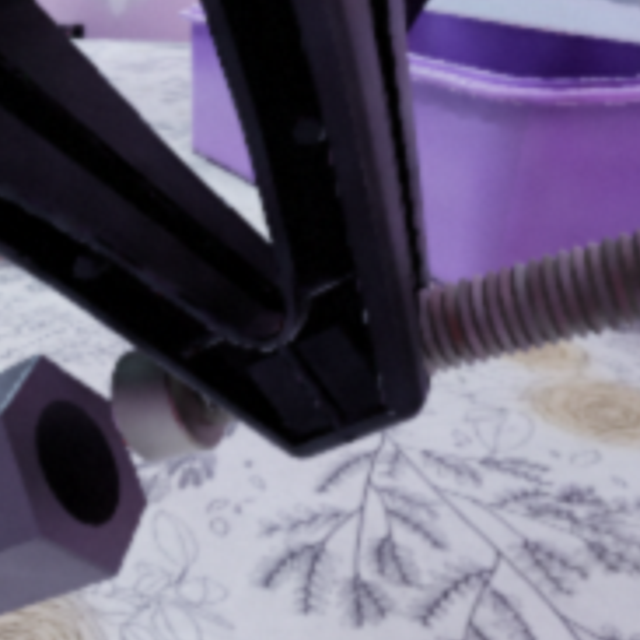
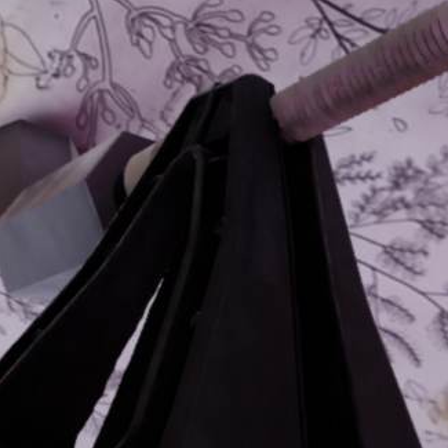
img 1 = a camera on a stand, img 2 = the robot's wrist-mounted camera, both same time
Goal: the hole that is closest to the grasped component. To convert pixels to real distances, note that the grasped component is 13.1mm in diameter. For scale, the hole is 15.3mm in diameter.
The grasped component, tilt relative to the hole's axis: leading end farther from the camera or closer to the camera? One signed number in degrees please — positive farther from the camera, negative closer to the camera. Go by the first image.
+3
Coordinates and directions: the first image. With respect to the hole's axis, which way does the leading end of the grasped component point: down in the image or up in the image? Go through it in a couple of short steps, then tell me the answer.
Leading end at [139, 407]
30 mm back along its center line: [394, 341]
If it were straight, that would be at [384, 300]
The difference has a component of 41.2 px down in the image
At about 10.24 px/mm, that's 41.2 / 10.24 = 4.0 mm
Its rear end leans asin(4.0 / 30) = 8° that way, so its leading end points up in the image
Final answer: Up
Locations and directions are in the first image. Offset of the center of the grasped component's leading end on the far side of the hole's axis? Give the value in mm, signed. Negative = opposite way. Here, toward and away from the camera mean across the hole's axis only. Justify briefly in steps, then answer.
The first image: leading end at [139, 407], hole at [79, 461]
The second image: leading end at [152, 188], hole at [149, 199]
Let g be the gap along the axis, d the offset away from the first image's camera, and s the offset downward in the first image
s ≈ -3.0 mm
In the first image it looks 8.8 mm out along the axis: 0.84 g + 0.54 d + 0.01 s = 8.8
In the second image it looks -1.5 mm across the axis (down is positive): -0.86 d - 0.52 s = -1.5
Solving: g = 8.2 mm, d = 3.6 mm
Final answer: +3.6
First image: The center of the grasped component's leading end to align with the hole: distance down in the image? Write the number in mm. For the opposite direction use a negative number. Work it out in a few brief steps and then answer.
Leading end at [139, 407], hole at [79, 461]
Gap along the axis ≈ 8.2 mm
Pushed straight in, it lands at [84, 431]
Its miss has a component of 25.9 px up in the image
Scale that way ≈ 8.55 px/mm
Offset = 25.9 / 8.55 = 3.0 mm
Final answer: +3.0
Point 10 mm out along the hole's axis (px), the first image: [149, 432]
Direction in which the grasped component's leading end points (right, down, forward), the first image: [-0.79, 0.22, 0.58]
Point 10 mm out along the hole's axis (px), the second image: [179, 185]
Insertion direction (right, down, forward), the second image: [-0.51, 0.27, 0.82]
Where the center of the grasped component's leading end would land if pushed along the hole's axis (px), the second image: [128, 200]
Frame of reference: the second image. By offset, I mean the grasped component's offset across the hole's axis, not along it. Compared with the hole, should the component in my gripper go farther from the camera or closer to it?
It should go farther from the camera.
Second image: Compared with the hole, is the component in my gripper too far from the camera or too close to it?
It's too close to the camera.
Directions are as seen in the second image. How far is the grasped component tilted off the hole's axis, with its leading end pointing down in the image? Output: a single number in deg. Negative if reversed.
+1
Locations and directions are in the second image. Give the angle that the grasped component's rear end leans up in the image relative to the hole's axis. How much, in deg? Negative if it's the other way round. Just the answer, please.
+1
